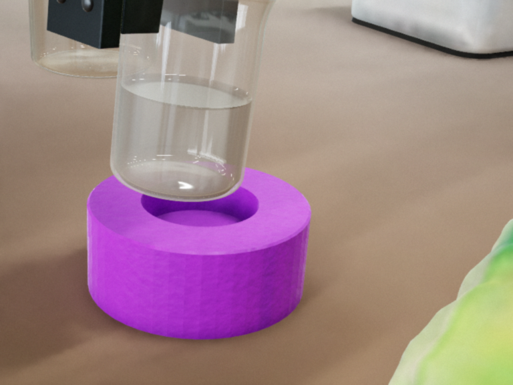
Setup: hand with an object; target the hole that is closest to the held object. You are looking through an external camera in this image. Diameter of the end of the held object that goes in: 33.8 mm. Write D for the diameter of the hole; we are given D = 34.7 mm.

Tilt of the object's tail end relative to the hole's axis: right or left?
right

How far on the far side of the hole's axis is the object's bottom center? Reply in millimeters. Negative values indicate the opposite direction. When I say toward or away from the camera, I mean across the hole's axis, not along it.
-28

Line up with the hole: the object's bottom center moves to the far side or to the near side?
far side

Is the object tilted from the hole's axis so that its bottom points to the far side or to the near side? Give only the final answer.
near side

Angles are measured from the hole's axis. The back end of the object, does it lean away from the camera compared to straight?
Yes
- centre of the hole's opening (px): [200, 201]
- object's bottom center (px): [176, 181]
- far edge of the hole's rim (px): [200, 178]
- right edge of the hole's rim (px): [259, 203]
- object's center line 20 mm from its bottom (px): [184, 105]
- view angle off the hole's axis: 66 deg
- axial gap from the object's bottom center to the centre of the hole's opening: 17 mm
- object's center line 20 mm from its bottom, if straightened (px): [178, 106]
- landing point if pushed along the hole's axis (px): [174, 243]
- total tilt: 5 deg
